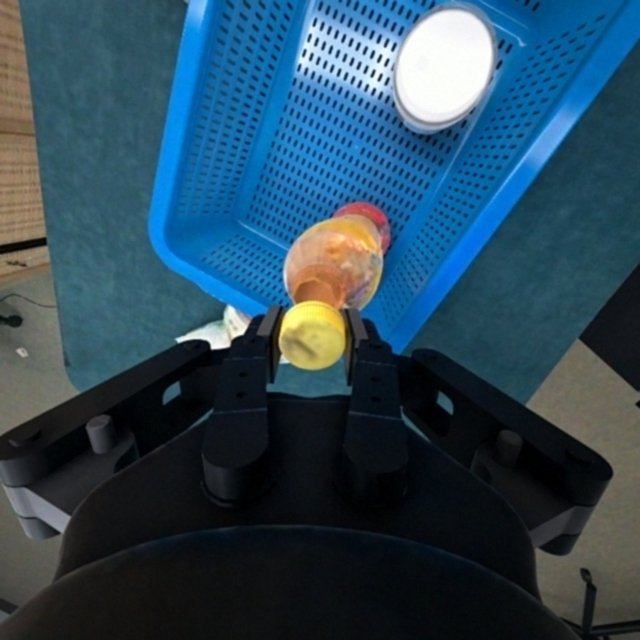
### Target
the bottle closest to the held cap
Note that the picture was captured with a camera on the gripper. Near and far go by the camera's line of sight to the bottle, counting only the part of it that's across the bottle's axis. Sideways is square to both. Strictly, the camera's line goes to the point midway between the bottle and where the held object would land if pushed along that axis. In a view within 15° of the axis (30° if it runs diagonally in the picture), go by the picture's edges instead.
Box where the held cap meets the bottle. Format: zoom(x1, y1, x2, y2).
zoom(250, 250, 370, 370)
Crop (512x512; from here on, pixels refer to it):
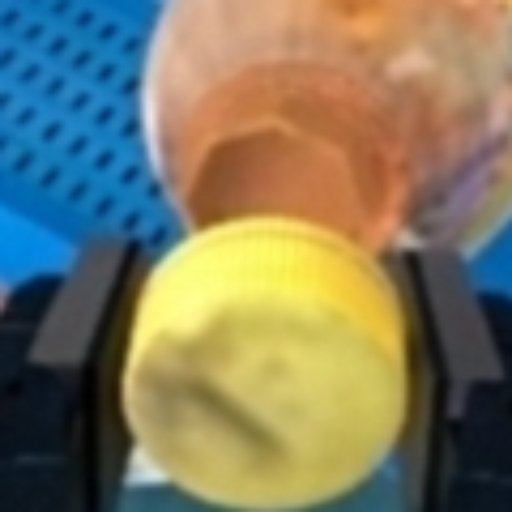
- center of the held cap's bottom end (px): (269, 335)
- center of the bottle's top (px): (269, 211)
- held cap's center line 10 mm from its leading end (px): (267, 386)
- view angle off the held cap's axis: 33°
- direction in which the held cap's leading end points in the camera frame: [0.00, -0.52, 0.85]
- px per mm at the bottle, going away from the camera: 7.2
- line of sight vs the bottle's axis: 25°
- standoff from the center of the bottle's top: 22 mm
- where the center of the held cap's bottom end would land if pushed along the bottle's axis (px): (308, 261)
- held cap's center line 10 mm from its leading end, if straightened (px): (248, 376)

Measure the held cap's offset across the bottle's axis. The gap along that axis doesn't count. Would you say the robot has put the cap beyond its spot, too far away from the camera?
Yes

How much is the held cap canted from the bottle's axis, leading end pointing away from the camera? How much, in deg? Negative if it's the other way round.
0

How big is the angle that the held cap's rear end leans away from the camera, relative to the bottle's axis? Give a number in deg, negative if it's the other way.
0

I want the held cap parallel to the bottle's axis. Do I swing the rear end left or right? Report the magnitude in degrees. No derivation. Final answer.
14° left

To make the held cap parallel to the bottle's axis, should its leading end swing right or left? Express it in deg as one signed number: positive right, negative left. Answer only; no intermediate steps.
14
